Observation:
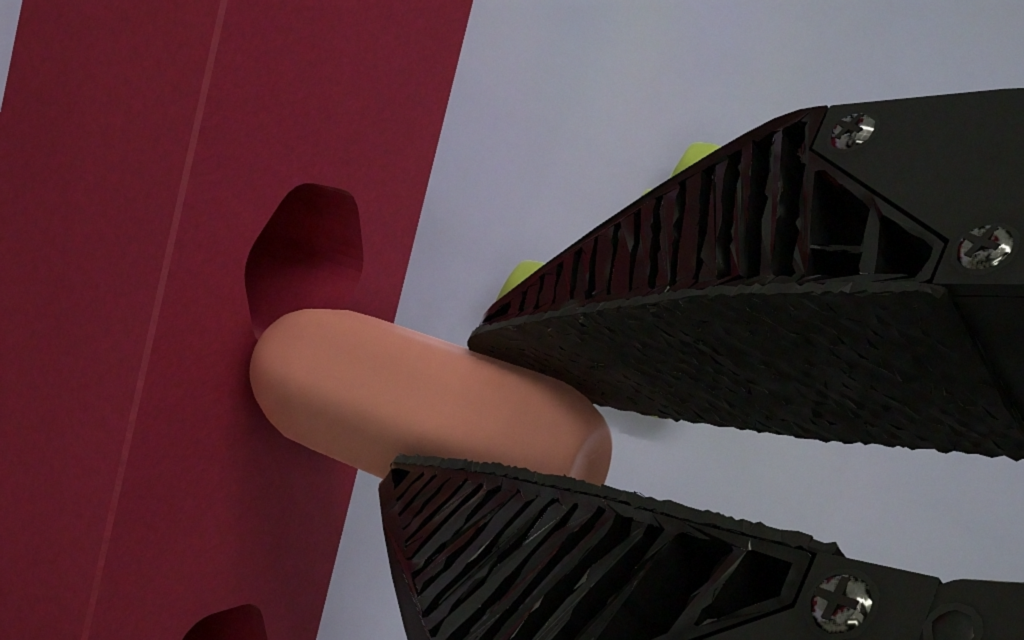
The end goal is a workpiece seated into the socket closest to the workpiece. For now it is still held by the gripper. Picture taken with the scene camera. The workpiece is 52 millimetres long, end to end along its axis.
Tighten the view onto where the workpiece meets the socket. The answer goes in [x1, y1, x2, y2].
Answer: [70, 60, 650, 640]
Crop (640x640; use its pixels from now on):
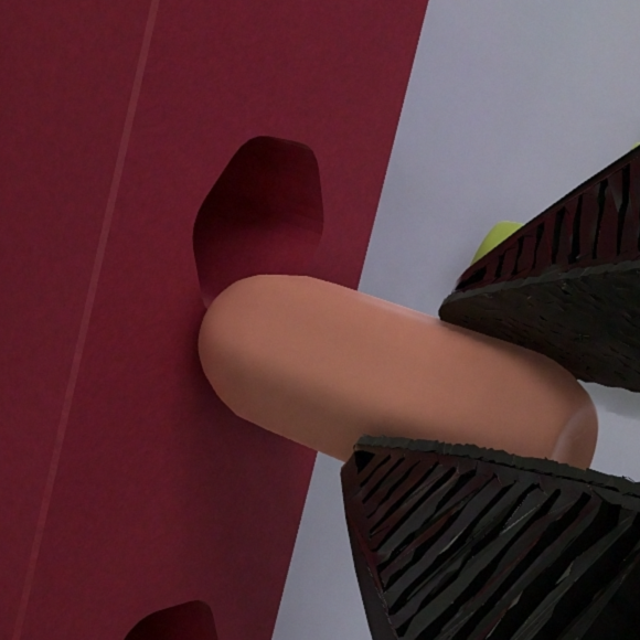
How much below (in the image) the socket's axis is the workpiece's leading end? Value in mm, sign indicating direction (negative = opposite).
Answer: 13.9
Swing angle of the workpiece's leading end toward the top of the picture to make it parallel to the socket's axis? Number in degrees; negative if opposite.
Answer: 1
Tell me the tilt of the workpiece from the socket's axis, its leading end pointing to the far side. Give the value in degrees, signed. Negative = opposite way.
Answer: 1
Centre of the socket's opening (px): [262, 229]
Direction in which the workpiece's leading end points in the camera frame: [-0.83, -0.26, 0.49]
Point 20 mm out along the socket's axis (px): [380, 269]
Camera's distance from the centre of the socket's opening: 16.8 cm
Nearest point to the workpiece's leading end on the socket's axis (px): [269, 232]
